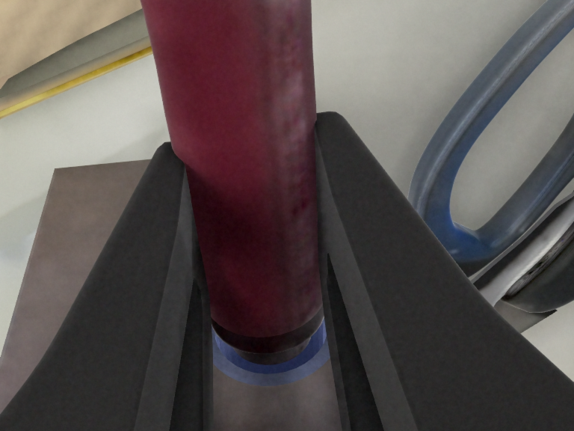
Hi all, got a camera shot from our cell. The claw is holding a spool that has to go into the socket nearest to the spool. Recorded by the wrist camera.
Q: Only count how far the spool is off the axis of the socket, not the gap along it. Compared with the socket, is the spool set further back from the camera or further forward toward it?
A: Further forward

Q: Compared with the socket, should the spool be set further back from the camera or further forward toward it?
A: Further back

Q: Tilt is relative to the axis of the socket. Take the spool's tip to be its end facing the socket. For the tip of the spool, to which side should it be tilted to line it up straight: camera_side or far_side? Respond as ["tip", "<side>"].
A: ["tip", "far_side"]

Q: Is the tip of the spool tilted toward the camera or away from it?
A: toward
